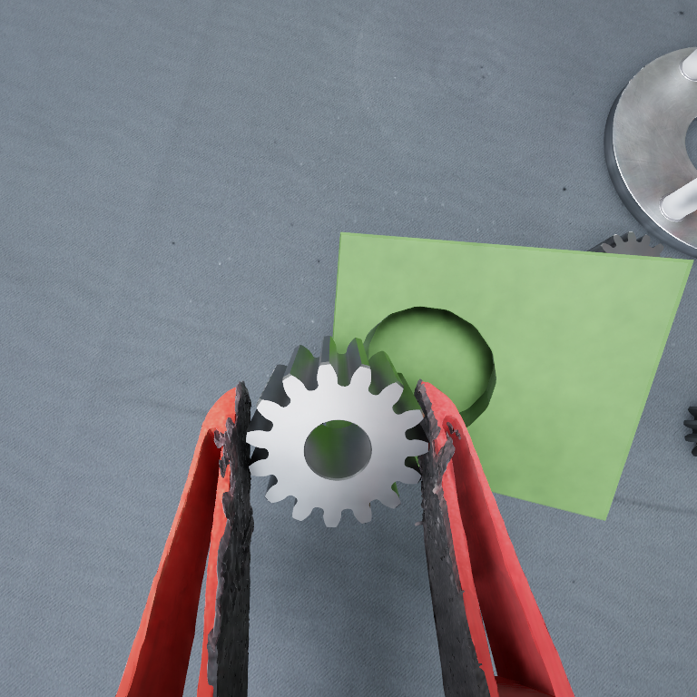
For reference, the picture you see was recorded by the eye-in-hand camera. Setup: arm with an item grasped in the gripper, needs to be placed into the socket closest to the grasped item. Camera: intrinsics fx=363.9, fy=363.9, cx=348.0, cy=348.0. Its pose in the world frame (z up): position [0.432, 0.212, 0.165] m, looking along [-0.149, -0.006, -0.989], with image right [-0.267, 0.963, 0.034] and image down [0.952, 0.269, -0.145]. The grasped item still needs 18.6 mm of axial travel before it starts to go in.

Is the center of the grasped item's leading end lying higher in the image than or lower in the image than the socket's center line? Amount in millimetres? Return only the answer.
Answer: 5.7 mm lower
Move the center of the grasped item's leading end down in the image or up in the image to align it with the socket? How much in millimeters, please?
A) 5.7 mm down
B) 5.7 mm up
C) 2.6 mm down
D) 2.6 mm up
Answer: B
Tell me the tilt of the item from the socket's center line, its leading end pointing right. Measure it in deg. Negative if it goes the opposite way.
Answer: -19.9
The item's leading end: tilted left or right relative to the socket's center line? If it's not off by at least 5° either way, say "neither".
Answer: Left
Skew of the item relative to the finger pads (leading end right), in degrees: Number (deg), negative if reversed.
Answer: 0.1
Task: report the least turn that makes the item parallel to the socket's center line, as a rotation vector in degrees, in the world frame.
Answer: [18, 5, -8]
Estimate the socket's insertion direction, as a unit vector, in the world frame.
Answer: [-0.45, 0.22, -0.87]
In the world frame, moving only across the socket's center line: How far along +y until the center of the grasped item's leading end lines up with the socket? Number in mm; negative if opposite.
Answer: 19.7
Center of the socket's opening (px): (422, 374)
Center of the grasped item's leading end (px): (337, 404)
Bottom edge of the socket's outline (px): (419, 436)
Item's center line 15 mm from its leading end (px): (337, 428)
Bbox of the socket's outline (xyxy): [357, 306, 495, 436]
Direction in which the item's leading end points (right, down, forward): [-0.04, -0.26, 0.96]
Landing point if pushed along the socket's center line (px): (355, 384)
